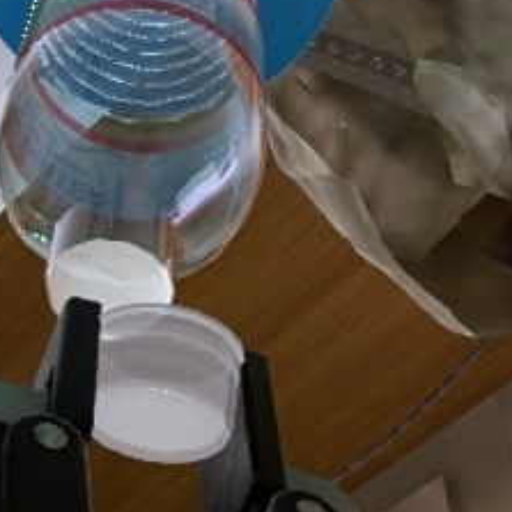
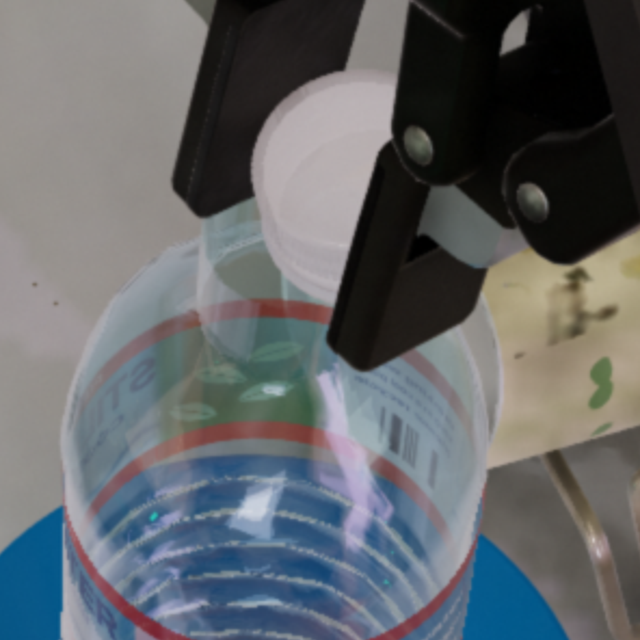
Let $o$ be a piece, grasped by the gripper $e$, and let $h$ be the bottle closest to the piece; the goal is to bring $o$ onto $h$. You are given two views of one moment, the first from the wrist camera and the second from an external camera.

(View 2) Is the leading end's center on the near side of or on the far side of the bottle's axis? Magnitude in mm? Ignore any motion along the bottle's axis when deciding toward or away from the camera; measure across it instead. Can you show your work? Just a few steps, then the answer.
View 2: leading end at (369, 210), bottle at (291, 235)
View 1: leading end at (164, 348), bottle at (109, 291)
Let g be the gap along the axis, d the offset away from view 2's camera, and s the offset to the right in view 2
s ≈ 10.0 mm
In view 2 it looks 4.0 mm out along the axis: 0.6 g + 0.8 d - 0.01 s = 4.0
In view 1 it looks 8.4 mm out along the axis: 0.67 g - 0.61 d - 0.43 s = 8.4
Solving: g = 14.0 mm, d = -5.4 mm
Answer: Near side, 5.4 mm

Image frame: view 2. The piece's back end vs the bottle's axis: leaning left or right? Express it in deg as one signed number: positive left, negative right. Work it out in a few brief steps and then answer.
Leading end at (369, 210)
10 mm back along its center line: (358, 174)
If it were straight, that would be at (373, 163)
The difference has a component of 14.1 px left
At about 7.81 px/mm, that's 14.1 / 7.81 = 1.8 mm
Its back end leans asin(1.8 / 10) = 10° that way, so its leading end points right
Answer: +10

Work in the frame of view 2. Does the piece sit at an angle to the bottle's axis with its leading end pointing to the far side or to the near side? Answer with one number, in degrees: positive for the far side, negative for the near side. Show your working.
Leading end at (369, 210)
10 mm back along its center line: (358, 174)
If it were straight, that would be at (373, 163)
The difference has a component of 11.2 px to the near side
At about 6.12 px/mm, that's 11.2 / 6.12 = 1.8 mm
Its back end leans asin(1.8 / 10) = 10° that way, so its leading end points to the far side
Answer: +10

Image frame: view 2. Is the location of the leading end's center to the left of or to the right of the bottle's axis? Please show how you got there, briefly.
Leading end at (369, 210), bottle at (291, 235)
Gap along the axis ≈ 14.1 mm
Pushed straight on, it lands at (362, 273)
Its miss has a component of 74.6 px right
Scale that way ≈ 7.42 px/mm
Offset = 74.6 / 7.42 = 10.1 mm
Answer: Right
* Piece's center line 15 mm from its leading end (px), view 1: (153, 427)
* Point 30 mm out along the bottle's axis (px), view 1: (90, 414)
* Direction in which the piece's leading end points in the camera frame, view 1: [0.14, -0.66, 0.74]
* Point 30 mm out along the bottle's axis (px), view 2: (300, 95)
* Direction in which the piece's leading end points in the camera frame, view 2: [0.22, 0.42, 0.88]
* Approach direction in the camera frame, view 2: [0.02, 0.58, 0.82]
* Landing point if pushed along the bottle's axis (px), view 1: (169, 294)
